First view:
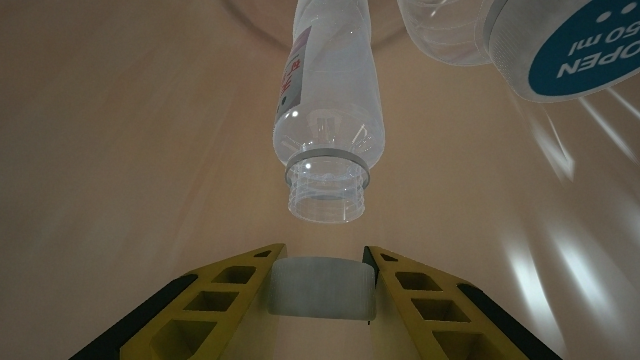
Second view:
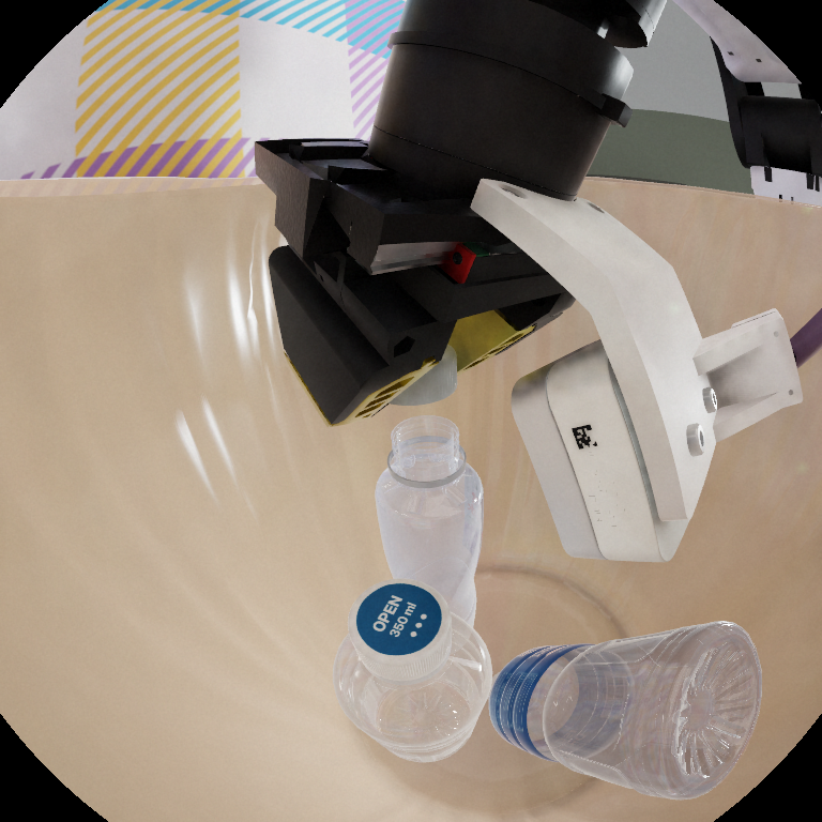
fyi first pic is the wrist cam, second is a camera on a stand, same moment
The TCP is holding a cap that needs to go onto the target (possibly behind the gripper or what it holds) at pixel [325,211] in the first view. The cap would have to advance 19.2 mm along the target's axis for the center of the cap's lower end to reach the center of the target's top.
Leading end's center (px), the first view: (323, 268)
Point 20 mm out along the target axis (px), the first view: (324, 267)
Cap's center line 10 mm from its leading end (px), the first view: (321, 300)
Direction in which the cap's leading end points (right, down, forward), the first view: [0.05, -0.85, 0.53]
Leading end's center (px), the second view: (414, 385)
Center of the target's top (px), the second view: (424, 431)
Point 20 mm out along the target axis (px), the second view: (421, 387)
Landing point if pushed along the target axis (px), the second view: (417, 426)
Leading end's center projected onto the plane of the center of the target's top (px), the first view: (324, 216)
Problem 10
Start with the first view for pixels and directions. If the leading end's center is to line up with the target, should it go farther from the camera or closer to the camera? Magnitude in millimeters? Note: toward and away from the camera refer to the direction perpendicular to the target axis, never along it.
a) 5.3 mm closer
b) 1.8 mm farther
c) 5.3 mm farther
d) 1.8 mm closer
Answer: a
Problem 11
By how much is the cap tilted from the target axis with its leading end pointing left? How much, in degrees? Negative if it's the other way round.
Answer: -1
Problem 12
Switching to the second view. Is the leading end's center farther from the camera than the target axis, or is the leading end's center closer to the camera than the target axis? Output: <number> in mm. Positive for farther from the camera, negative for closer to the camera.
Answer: 4.5
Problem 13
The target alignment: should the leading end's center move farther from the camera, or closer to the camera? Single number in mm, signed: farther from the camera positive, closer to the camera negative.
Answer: -4.5
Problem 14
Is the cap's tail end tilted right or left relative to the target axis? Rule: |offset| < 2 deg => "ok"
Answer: ok
